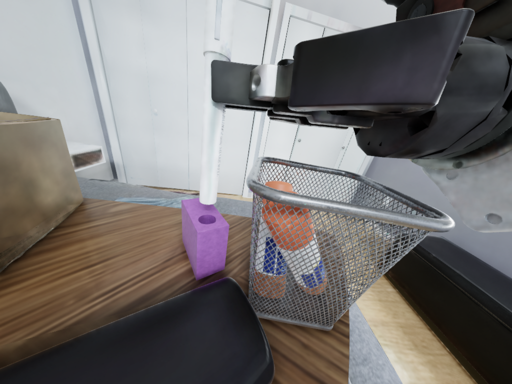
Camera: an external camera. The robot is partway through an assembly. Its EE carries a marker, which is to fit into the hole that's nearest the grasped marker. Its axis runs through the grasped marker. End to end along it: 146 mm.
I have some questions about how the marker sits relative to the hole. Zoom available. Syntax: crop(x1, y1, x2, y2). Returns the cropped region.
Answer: crop(160, 150, 260, 250)
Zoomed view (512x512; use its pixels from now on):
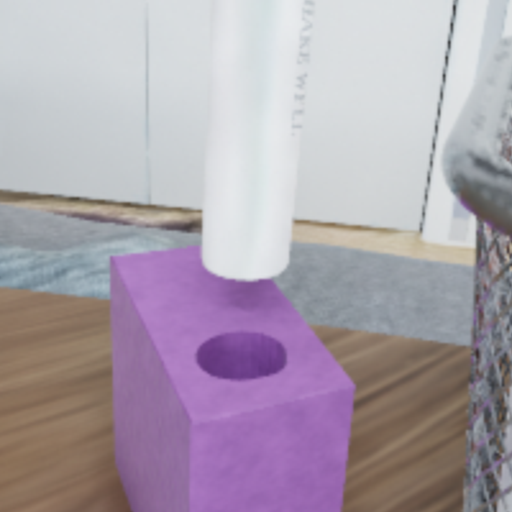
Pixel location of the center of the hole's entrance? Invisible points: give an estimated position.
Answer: (243,355)
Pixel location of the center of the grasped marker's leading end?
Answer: (245,264)
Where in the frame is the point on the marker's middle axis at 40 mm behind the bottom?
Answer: (261,19)
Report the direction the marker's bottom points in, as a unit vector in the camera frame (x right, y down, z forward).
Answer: [-0.16, 0.93, 0.33]
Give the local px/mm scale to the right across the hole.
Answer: 6.1
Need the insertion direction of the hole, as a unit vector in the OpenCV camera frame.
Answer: [-0.16, 0.91, 0.38]
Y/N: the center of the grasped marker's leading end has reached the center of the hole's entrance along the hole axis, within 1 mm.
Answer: no
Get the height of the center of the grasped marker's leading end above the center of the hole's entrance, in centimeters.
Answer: 1.65 cm
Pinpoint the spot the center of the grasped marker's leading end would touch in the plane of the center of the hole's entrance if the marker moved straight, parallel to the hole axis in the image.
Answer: (241,349)
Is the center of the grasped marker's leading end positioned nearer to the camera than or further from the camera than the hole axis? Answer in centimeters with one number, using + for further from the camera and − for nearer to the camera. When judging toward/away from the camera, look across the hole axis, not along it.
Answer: 0.16
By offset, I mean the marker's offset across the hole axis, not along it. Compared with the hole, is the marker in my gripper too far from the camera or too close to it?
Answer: It's too far from the camera.
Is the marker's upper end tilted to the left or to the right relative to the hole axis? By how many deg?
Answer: right, 1 deg
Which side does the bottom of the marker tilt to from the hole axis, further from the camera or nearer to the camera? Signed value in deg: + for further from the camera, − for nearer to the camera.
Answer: -3
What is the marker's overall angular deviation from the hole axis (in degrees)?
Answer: 3 deg
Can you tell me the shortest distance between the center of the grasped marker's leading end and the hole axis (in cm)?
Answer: 0.17 cm
